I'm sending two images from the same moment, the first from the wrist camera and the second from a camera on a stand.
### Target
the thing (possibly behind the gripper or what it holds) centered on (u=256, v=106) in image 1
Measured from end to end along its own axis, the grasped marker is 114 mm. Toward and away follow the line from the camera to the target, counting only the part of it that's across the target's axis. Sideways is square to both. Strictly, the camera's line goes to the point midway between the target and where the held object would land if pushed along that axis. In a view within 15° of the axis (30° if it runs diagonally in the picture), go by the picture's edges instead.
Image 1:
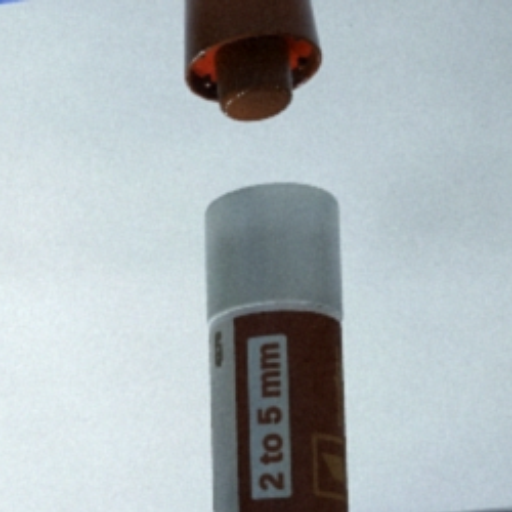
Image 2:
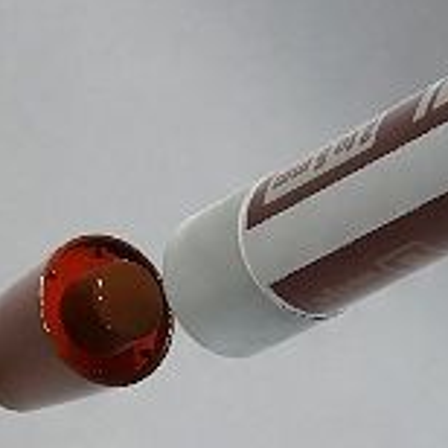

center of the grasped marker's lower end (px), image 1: (271, 209)
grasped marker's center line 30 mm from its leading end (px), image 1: (277, 428)
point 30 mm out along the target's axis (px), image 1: (277, 314)
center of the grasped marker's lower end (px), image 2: (224, 286)
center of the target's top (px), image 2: (130, 298)
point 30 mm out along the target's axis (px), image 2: (266, 232)
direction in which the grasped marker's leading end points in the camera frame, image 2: [-0.57, 0.23, 0.79]
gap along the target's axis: 16.7 mm
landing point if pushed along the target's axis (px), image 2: (150, 321)
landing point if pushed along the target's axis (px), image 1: (259, 93)
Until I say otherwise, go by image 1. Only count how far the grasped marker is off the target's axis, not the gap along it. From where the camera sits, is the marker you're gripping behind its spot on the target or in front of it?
In front
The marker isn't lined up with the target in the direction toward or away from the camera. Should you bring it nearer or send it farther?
Farther
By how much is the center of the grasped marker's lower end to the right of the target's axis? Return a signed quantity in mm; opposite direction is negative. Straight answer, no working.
0.6
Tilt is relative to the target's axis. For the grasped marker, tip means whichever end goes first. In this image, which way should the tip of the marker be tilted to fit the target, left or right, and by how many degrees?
Left, 4 degrees
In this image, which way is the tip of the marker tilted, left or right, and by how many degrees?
Right, 4 degrees
